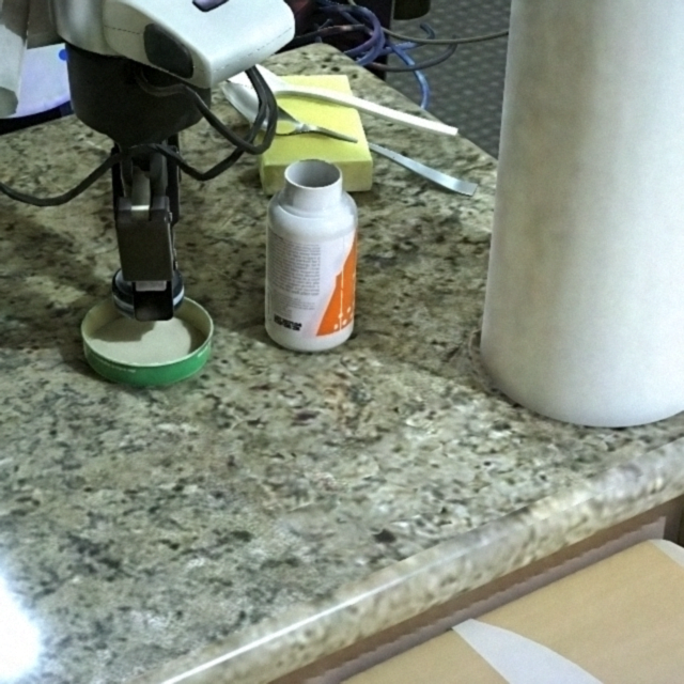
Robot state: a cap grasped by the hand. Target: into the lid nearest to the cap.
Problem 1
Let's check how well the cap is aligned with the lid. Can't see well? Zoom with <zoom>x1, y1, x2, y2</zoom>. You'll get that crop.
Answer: <zoom>50, 210, 260, 420</zoom>
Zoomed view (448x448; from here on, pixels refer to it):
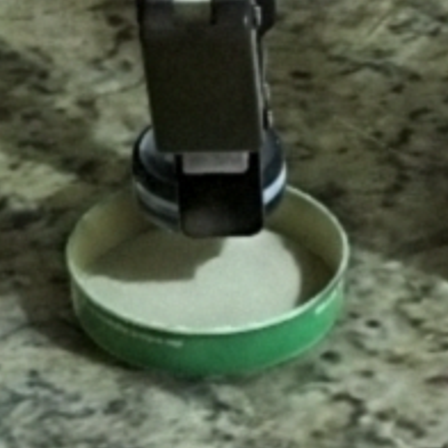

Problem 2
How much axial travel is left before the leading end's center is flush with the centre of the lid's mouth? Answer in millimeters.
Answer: 4 mm

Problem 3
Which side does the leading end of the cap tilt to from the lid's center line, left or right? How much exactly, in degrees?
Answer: Right, 2°

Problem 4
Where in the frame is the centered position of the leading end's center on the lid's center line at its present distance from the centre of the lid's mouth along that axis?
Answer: [207, 238]

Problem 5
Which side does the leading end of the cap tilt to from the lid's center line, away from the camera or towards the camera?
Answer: Away

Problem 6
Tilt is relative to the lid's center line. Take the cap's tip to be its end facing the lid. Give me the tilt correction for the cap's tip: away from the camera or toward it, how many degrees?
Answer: Toward the camera, 4°

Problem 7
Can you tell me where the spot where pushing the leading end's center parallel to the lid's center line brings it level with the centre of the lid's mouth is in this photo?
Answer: [210, 202]

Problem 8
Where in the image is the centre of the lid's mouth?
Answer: [207, 249]

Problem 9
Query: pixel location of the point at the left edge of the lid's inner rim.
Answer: [71, 252]

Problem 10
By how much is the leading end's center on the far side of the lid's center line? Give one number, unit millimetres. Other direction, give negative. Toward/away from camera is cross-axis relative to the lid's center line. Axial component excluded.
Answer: 22

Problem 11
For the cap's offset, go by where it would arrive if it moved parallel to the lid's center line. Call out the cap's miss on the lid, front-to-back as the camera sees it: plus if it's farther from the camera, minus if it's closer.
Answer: +22 mm

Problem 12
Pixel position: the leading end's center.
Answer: [210, 190]

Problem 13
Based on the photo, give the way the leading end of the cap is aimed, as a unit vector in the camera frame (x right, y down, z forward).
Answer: [-0.01, 0.78, 0.63]

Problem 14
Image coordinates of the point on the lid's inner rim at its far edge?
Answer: [205, 175]
